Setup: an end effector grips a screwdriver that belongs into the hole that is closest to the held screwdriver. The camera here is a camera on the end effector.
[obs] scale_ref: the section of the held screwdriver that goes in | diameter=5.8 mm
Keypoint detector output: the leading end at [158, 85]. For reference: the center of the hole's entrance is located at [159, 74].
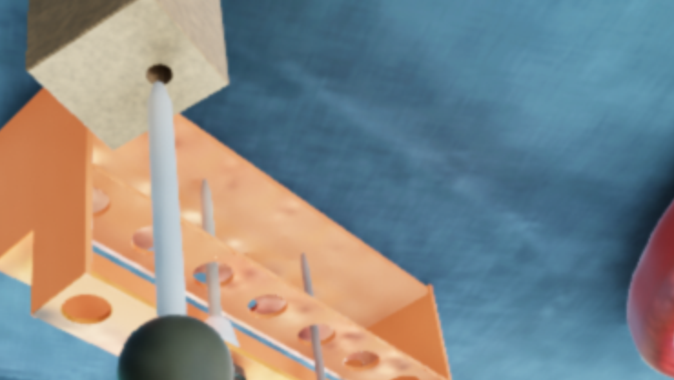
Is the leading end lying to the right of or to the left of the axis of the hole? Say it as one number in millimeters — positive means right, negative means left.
0
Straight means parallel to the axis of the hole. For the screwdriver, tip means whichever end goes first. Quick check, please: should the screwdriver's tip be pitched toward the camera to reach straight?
Yes
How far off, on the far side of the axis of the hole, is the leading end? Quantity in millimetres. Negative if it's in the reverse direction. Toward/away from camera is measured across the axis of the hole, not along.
0
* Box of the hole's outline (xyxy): [145, 64, 172, 85]
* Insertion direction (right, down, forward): [-0.06, -0.85, 0.52]
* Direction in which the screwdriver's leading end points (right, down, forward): [-0.06, -0.80, 0.60]
